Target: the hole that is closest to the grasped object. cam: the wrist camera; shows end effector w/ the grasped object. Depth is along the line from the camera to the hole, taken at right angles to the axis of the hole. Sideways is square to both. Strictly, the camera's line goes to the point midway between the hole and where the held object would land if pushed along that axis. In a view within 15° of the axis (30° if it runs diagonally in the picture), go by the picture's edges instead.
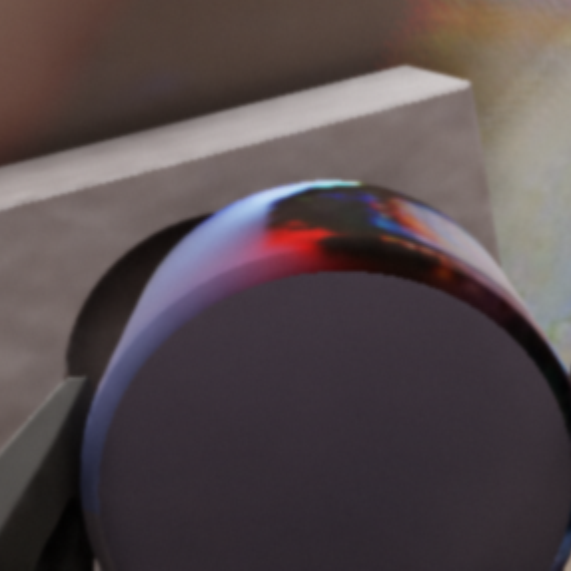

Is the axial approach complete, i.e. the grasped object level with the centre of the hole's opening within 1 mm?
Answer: no
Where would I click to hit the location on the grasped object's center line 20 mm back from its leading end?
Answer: (333, 438)
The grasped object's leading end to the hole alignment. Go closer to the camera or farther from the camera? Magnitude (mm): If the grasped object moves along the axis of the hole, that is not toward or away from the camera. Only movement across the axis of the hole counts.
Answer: 9.2 mm farther
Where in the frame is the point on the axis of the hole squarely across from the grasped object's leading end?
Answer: (274, 465)
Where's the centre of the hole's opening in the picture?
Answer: (233, 368)
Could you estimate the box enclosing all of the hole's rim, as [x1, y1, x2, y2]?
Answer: [64, 211, 386, 516]
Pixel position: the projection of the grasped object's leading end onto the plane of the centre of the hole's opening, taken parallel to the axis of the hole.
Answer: (276, 297)
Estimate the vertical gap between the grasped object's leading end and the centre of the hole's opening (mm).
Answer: 38.5
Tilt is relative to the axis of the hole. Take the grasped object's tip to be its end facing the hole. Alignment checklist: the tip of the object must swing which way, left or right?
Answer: left
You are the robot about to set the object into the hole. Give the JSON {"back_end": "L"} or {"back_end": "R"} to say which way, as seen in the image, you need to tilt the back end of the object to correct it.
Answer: {"back_end": "R"}
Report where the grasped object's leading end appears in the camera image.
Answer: (328, 375)
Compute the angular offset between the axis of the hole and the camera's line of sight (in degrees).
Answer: 25.6
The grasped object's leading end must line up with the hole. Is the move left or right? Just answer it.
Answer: left
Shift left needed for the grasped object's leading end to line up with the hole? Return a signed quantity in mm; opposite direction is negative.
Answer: 14.1
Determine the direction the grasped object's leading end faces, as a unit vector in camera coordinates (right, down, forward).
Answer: [-0.04, -0.23, 0.97]
